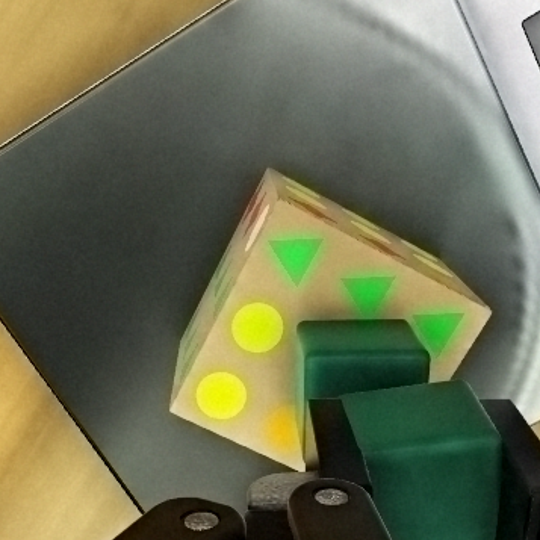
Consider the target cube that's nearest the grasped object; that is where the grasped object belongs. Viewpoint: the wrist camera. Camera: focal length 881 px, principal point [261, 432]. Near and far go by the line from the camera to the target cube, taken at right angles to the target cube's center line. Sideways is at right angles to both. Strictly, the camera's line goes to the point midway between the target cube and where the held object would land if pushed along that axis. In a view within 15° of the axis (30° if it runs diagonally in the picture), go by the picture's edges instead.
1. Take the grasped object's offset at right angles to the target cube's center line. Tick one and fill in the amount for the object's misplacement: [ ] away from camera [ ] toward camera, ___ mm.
Away from camera, 5 mm

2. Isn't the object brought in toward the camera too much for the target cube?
No

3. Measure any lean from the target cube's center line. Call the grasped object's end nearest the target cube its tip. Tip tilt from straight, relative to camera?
2° toward the camera.

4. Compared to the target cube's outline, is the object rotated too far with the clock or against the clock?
against

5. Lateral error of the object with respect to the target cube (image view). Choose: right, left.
Right

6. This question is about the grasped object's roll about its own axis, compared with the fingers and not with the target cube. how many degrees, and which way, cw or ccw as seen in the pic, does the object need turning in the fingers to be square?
8° cw
